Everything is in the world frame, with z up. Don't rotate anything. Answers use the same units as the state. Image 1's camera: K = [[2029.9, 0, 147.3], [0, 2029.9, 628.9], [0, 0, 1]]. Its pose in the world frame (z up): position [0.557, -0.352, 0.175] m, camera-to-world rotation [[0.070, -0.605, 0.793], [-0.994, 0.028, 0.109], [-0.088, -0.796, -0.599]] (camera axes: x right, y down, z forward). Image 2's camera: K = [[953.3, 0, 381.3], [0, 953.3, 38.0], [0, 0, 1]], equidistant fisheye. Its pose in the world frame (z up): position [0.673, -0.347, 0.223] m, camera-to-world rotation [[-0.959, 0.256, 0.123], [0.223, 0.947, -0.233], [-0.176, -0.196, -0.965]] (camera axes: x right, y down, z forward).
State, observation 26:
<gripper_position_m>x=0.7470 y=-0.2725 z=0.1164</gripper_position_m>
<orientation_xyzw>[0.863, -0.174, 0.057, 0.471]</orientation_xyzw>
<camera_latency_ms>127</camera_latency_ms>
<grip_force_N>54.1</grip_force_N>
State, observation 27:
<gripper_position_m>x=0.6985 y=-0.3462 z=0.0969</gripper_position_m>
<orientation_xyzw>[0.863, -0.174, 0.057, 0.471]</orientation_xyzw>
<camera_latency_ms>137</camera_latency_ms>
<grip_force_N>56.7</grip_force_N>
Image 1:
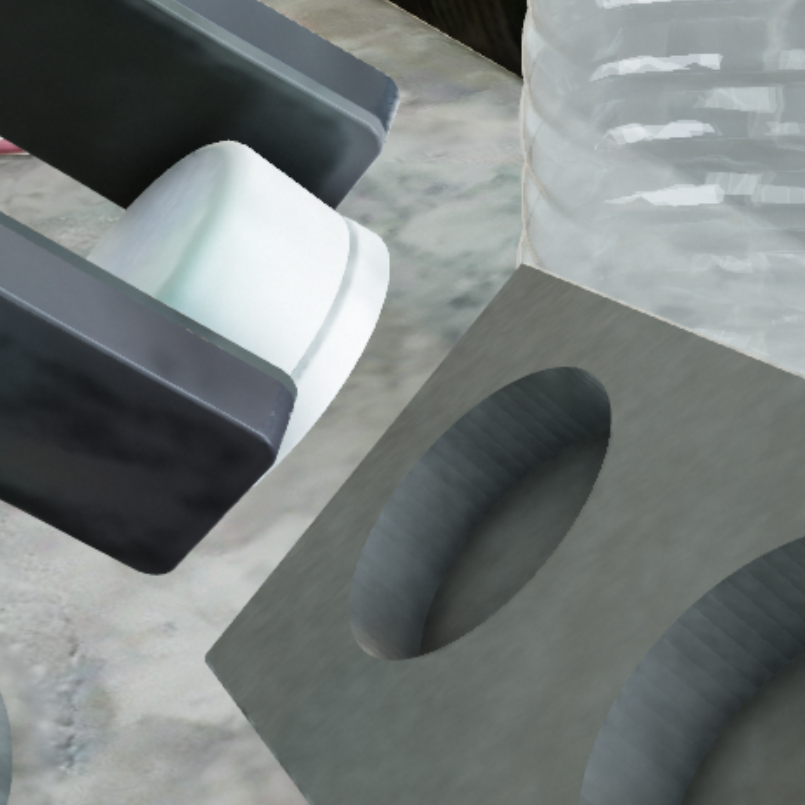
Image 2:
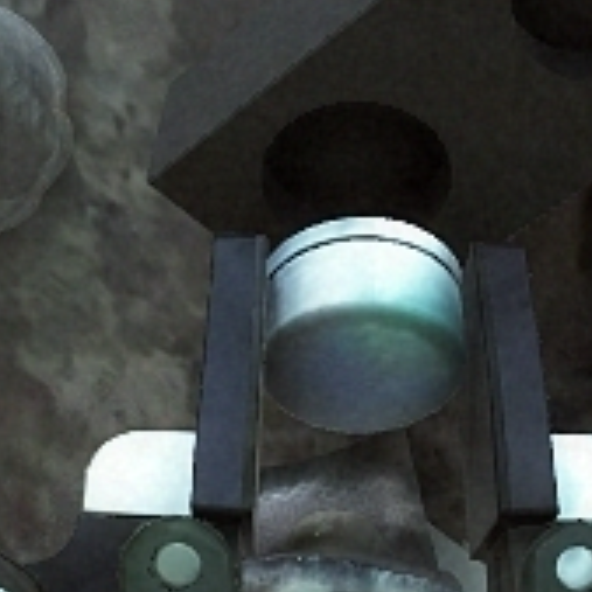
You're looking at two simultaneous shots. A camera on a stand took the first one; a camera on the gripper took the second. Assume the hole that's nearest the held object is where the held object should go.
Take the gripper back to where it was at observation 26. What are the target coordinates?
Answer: x=0.7470 y=-0.2725 z=0.1164
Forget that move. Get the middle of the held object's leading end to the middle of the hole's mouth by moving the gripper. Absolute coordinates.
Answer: x=0.6981 y=-0.3631 z=0.0836
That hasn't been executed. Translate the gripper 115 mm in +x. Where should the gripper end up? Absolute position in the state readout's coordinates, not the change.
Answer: x=0.8135 y=-0.3462 z=0.0969
